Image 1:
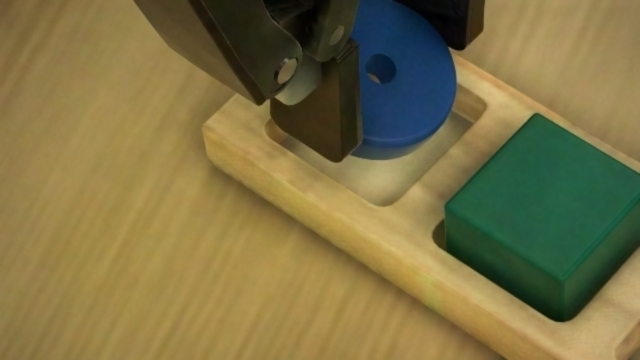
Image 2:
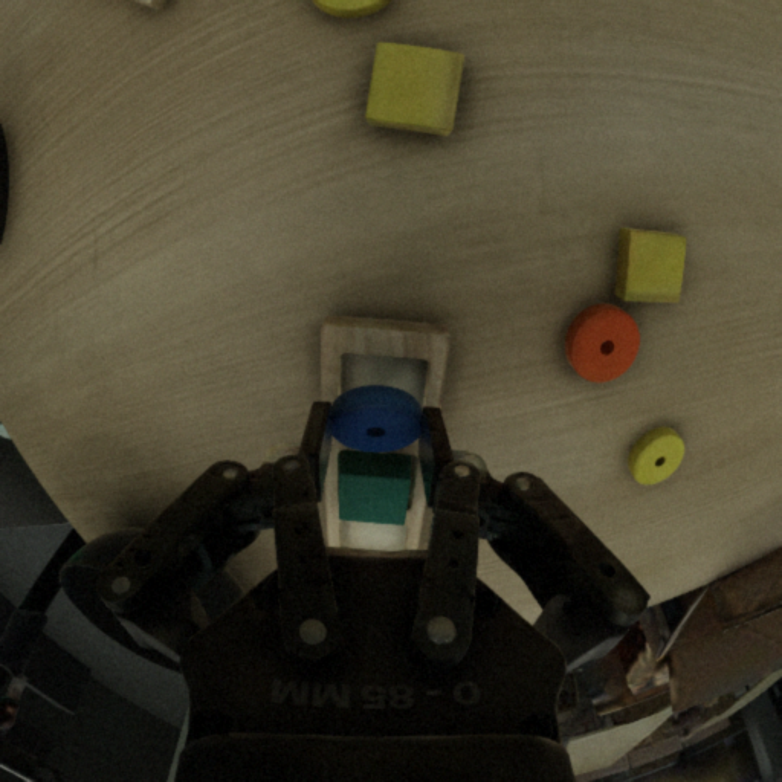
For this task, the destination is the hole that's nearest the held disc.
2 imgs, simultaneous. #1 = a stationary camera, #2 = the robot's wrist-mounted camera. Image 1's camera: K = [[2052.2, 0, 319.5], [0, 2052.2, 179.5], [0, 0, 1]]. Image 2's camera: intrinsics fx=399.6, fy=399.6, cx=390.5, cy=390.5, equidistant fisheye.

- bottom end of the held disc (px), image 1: [366, 87]
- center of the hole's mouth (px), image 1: [374, 117]
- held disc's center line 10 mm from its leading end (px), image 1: [380, 68]
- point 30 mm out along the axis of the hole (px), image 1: [367, 34]
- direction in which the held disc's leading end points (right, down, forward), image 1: [-0.30, 0.38, 0.88]
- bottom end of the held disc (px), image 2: [376, 410]
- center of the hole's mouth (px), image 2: [381, 396]
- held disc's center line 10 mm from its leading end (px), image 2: [375, 431]
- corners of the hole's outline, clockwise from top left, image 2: [337, 352], [431, 359], [421, 436], [337, 429]
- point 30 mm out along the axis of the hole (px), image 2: [377, 435]
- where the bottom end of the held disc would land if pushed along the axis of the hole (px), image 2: [378, 395]
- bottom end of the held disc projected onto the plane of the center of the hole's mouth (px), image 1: [369, 121]

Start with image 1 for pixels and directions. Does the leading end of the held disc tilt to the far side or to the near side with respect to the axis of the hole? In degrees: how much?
far side, 15°

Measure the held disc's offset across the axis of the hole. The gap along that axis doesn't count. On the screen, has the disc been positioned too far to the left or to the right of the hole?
It has been positioned too far to the left.

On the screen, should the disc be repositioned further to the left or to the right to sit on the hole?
It should be repositioned further to the right.

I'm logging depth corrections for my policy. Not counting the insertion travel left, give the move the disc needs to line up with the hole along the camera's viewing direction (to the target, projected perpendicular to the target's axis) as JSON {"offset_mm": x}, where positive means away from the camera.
{"offset_mm": 1}

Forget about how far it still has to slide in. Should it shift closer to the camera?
No

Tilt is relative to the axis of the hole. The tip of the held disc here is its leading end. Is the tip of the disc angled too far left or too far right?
Too far left
